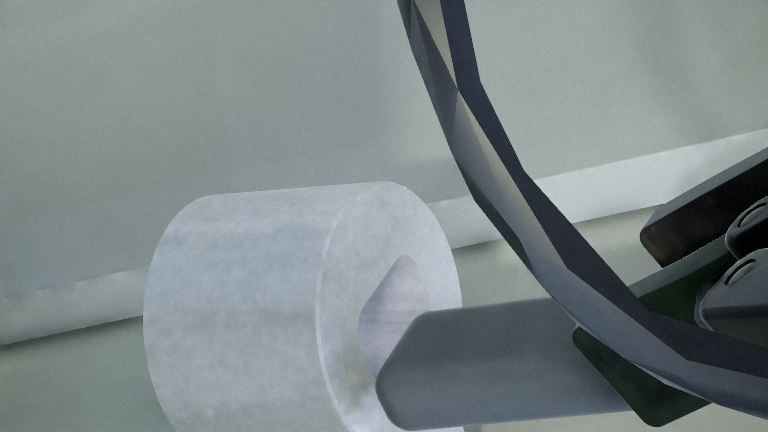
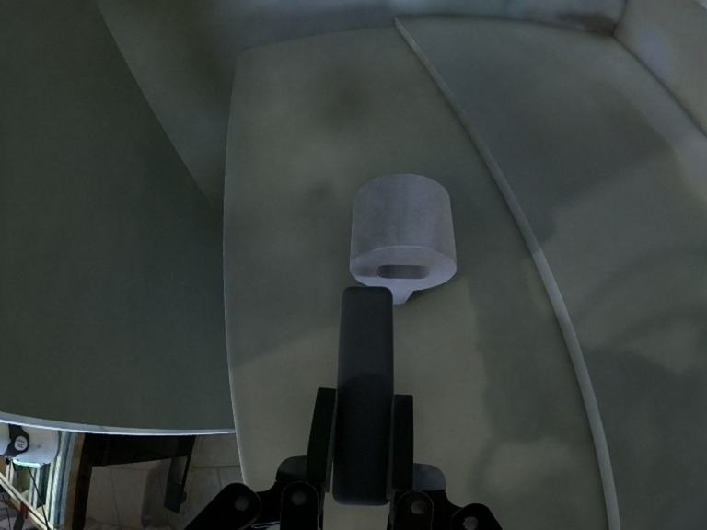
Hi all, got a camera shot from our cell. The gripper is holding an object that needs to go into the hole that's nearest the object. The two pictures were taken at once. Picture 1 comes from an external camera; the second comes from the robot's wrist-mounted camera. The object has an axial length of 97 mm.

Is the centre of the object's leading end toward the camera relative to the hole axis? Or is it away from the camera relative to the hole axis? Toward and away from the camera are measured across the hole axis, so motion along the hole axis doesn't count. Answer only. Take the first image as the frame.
toward
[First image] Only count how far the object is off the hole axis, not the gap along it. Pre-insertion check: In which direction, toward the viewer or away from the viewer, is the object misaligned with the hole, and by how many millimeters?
Toward the viewer, 14 mm
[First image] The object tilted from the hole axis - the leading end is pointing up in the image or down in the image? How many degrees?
down, 4°
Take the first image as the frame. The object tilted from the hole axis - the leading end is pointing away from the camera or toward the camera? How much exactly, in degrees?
away, 1°
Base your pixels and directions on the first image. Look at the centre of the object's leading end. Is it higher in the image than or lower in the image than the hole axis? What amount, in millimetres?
lower, 10 mm
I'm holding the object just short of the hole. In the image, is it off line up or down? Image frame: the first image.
down
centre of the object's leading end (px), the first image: (398, 372)
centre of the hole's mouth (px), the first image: (394, 318)
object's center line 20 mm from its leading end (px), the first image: (493, 362)
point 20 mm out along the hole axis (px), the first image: (487, 314)
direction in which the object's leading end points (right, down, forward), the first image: [-0.83, 0.13, 0.55]
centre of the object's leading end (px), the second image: (367, 288)
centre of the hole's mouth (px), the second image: (403, 272)
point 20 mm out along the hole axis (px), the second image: (403, 312)
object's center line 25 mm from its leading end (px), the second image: (366, 340)
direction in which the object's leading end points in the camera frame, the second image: [0.03, -0.87, 0.49]
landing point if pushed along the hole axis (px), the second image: (367, 271)
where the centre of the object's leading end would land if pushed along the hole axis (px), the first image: (356, 374)
